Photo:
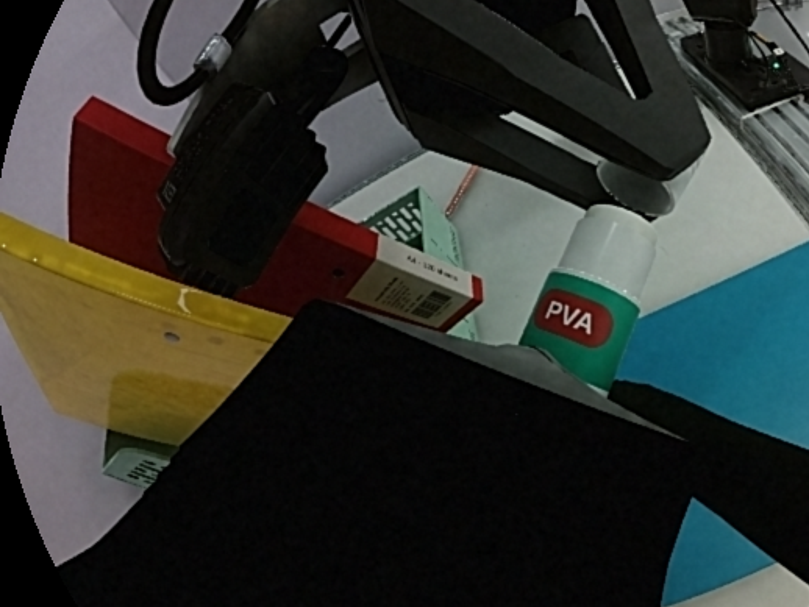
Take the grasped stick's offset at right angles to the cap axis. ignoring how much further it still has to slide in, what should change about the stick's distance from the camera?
make it farther
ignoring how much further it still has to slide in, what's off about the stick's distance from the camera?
it's too close
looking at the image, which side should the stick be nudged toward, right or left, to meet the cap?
left
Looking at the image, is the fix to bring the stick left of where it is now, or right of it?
The fix is to bring it left.
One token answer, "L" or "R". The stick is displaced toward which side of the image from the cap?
R
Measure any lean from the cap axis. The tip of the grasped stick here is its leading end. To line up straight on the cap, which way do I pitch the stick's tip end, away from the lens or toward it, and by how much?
Away from the lens, 3°
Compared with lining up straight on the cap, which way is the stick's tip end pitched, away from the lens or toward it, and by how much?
Toward the lens, 3°
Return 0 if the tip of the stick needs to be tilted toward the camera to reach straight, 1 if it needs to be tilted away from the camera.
1
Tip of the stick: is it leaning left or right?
Left.
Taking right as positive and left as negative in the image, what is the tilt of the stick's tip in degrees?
-9°
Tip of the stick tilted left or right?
Left
